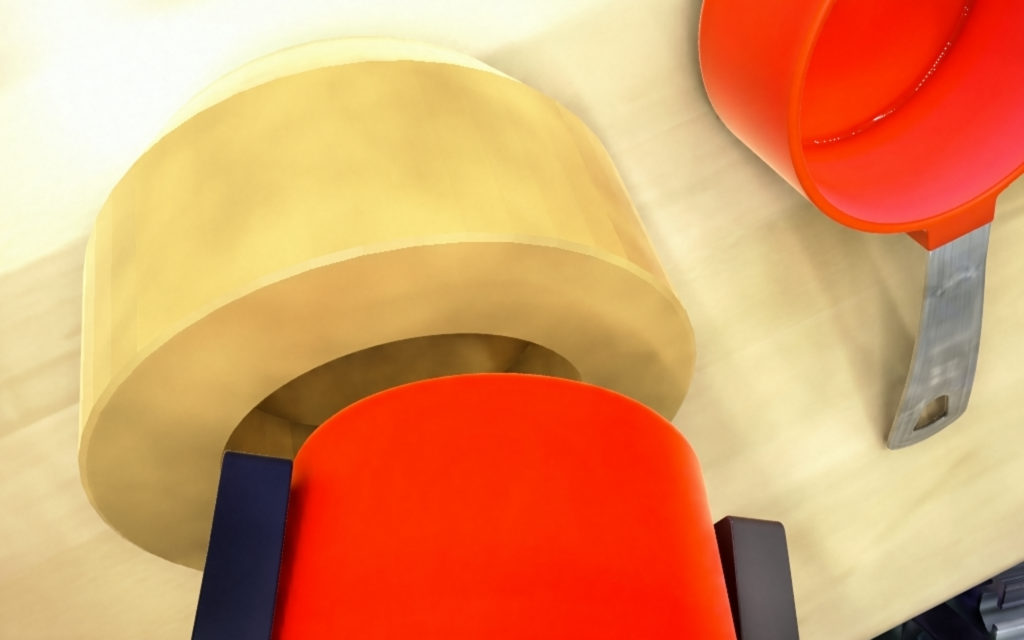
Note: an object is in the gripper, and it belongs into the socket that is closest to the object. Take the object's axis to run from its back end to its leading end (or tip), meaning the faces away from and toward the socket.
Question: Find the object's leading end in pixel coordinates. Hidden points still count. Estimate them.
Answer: (496, 475)

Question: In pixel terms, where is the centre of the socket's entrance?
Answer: (412, 448)

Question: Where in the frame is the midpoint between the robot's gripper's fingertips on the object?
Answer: (502, 489)

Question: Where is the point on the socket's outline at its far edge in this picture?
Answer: (437, 523)

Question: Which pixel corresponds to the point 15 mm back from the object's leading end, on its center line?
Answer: (496, 589)

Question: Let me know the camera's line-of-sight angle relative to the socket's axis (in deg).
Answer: 60.4

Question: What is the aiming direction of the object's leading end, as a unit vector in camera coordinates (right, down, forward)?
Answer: [-0.01, -0.79, 0.62]

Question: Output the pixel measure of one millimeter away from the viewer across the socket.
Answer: 3.5

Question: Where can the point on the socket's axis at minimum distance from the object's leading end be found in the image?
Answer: (430, 528)

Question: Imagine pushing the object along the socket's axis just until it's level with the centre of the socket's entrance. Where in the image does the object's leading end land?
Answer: (473, 394)

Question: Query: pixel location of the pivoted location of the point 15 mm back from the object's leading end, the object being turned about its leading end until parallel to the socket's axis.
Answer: (528, 586)

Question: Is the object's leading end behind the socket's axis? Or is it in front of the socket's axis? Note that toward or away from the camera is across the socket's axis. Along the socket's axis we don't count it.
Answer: In front

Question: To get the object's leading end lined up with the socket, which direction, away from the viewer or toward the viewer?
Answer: Away

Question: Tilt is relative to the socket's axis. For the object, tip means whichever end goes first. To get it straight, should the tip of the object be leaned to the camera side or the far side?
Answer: Lean it 1.8° to the camera side.

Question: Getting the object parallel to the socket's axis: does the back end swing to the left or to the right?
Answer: Right

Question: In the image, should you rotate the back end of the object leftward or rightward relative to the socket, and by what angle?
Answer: Rightward, 14.4°

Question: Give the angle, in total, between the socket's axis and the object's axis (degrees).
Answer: 14.5
